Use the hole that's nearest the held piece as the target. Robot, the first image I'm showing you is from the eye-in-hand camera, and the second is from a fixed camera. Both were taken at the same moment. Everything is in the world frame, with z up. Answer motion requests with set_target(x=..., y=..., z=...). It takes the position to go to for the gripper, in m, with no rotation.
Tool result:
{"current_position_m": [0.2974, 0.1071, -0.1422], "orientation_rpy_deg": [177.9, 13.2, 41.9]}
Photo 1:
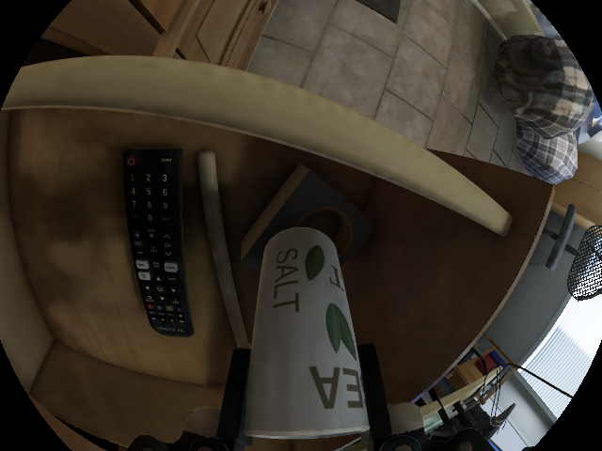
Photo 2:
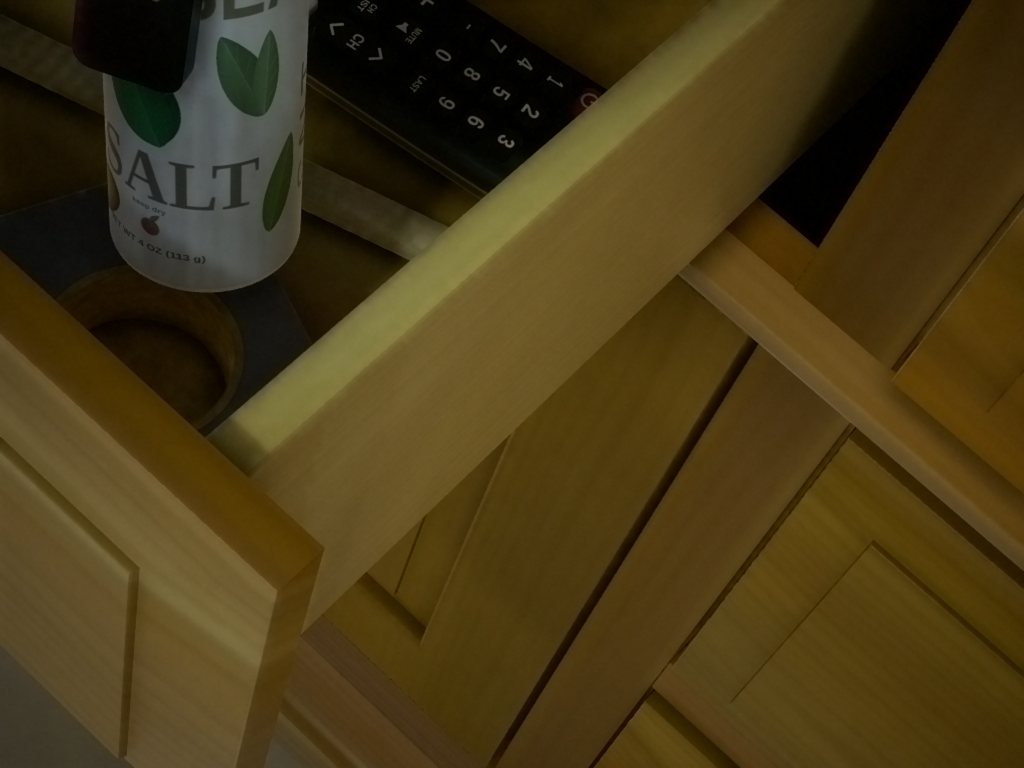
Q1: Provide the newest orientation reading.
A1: [177.9, 13.2, 41.9]

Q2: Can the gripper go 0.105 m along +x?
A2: set_target(x=0.4024, y=0.1071, z=-0.1422)

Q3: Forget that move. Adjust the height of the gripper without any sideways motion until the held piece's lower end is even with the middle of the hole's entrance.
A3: set_target(x=0.2974, y=0.1071, z=-0.1660)
